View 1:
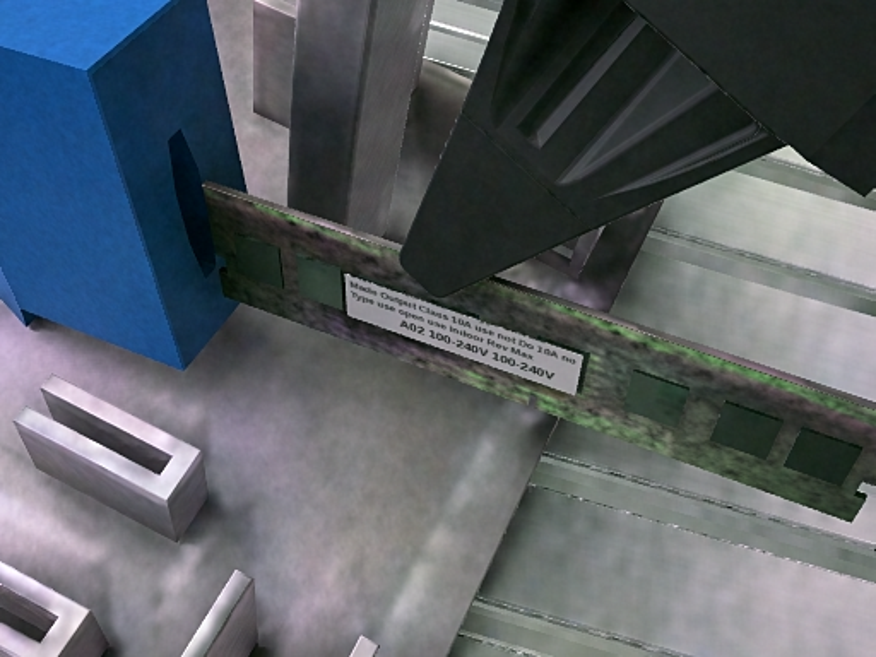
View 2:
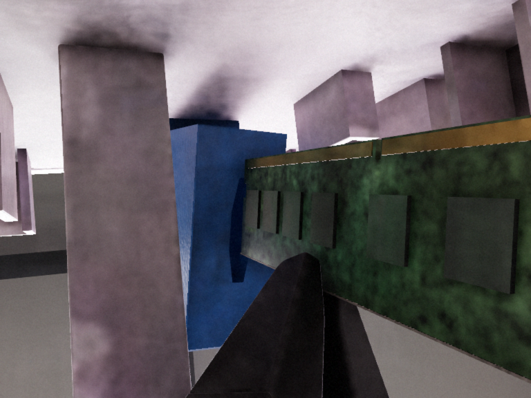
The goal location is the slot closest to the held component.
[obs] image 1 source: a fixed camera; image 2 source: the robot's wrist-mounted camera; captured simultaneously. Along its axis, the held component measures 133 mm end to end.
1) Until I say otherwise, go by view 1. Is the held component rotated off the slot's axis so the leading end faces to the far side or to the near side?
Near side
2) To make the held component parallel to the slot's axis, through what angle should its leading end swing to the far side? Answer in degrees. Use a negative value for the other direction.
4.0
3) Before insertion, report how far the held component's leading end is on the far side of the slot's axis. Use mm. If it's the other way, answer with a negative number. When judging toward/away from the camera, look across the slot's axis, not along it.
6.7
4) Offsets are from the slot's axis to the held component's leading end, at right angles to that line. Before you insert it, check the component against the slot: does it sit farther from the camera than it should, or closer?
Farther
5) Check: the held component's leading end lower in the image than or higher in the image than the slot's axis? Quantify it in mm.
5.1 mm lower
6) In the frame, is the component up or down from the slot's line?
It's down from the line in the frame.
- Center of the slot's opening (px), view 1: [194, 207]
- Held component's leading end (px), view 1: [215, 241]
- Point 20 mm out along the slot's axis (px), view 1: [280, 235]
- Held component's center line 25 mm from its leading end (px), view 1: [324, 279]
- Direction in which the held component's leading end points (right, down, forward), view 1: [-0.92, -0.32, 0.24]
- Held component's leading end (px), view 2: [244, 206]
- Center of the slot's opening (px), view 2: [241, 230]
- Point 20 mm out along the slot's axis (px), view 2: [265, 241]
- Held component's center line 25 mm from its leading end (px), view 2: [275, 211]
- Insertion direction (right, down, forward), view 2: [-0.42, -0.09, 0.90]
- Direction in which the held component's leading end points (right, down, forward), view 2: [-0.39, -0.03, 0.92]
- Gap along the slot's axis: 2.8 mm
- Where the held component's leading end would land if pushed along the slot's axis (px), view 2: [241, 205]
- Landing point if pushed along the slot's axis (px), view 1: [203, 237]
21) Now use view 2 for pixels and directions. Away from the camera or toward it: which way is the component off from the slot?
toward
